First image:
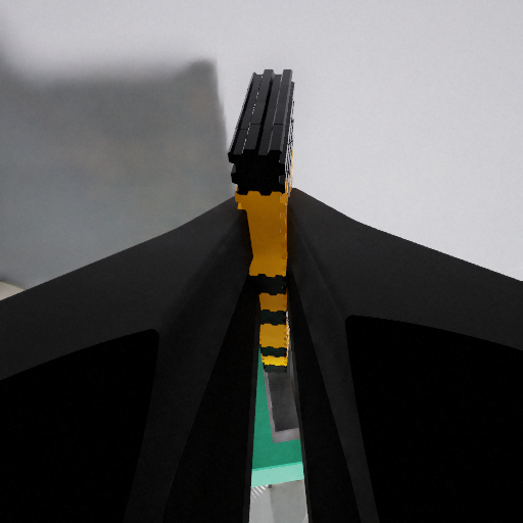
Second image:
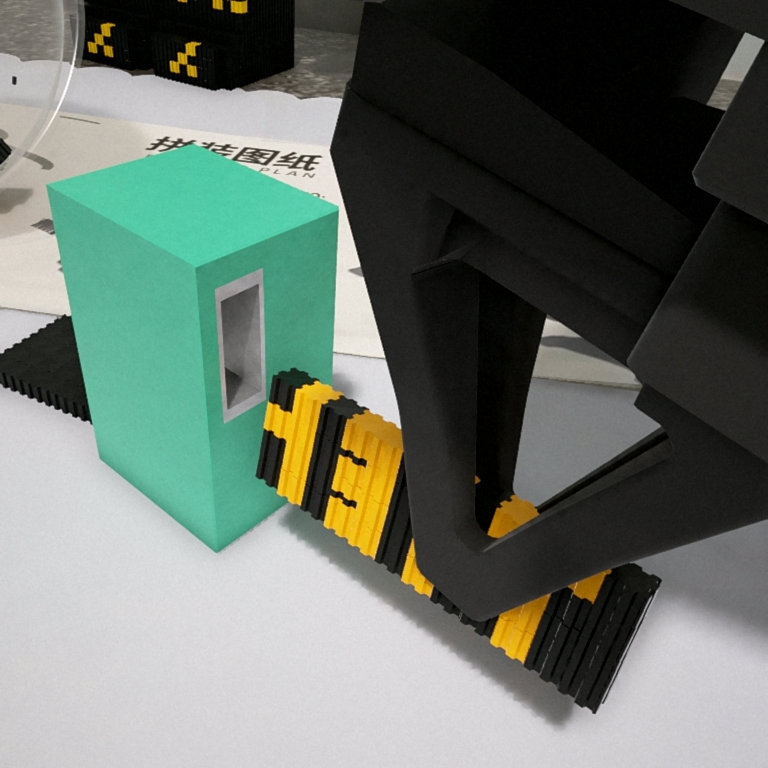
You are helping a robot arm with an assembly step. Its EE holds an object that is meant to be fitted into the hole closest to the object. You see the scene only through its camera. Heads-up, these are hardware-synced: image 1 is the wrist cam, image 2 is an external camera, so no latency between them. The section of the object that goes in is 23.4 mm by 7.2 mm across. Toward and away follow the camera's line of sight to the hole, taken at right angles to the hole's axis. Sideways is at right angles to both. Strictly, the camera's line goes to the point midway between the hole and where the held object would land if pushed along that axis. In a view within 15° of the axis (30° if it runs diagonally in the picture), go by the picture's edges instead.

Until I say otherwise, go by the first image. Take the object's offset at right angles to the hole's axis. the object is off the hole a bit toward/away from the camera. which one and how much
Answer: away, 12.6 mm

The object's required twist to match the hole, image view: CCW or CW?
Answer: CCW

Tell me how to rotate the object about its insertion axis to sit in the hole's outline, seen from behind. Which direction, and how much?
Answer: Counterclockwise, 13.7 degrees

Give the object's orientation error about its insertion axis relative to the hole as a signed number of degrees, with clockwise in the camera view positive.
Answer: 13.7°

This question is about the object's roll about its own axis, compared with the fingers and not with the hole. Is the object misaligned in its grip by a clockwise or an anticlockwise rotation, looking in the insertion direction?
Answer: Clockwise
